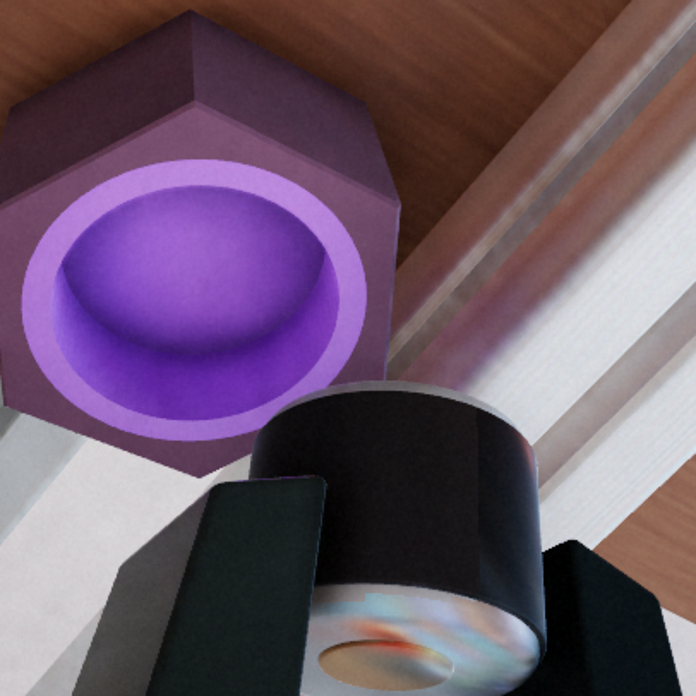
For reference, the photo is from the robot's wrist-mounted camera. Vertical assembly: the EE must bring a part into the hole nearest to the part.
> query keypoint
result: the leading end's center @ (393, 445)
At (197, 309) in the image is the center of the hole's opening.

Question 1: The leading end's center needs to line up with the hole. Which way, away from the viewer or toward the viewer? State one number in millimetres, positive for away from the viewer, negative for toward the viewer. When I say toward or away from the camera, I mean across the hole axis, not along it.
-3.6

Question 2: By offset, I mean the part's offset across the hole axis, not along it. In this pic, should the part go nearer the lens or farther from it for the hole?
Nearer

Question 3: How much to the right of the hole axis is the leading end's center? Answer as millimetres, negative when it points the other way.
21.6

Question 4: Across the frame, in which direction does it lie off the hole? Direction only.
right

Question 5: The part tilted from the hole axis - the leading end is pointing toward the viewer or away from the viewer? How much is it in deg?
Toward, 19 degrees

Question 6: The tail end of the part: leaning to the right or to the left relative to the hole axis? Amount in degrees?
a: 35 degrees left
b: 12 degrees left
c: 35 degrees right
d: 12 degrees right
b
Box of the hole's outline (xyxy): [51, 185, 339, 420]
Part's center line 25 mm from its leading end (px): (385, 668)
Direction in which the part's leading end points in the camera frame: [0.07, -0.74, 0.66]
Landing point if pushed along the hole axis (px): (359, 307)
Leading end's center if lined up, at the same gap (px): (202, 451)
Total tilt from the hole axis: 22 degrees
